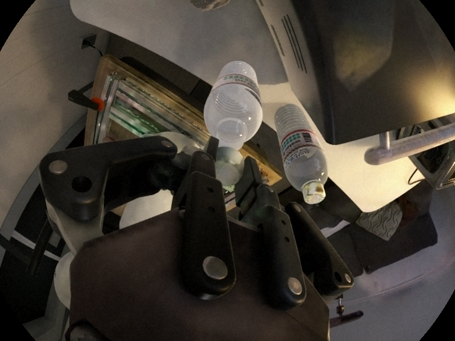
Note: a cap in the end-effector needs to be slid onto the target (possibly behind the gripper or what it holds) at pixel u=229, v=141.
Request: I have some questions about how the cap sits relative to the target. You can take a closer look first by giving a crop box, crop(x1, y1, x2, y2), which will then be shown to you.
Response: crop(170, 100, 270, 200)
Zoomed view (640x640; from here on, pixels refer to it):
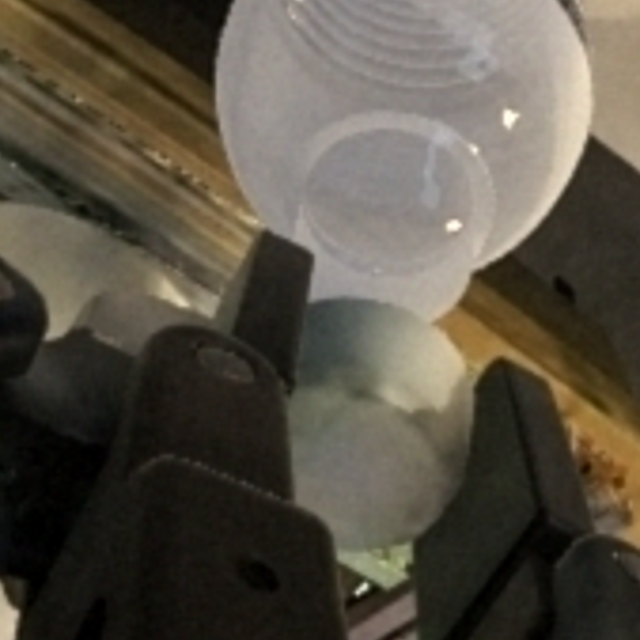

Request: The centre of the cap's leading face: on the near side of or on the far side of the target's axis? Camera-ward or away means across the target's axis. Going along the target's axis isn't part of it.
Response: Far side

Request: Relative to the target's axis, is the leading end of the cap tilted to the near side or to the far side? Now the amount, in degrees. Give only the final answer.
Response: 5° to the far side

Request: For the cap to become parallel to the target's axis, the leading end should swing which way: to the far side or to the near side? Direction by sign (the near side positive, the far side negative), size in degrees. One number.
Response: 5

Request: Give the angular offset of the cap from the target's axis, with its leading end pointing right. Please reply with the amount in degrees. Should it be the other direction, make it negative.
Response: 4

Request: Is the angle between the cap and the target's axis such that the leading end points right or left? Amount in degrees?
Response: 4° right

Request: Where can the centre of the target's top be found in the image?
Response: (380, 262)

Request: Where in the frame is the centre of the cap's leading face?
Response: (359, 393)

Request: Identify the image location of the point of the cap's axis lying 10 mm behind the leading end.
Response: (344, 449)

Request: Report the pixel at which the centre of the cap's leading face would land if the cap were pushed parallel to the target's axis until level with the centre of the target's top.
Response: (375, 271)
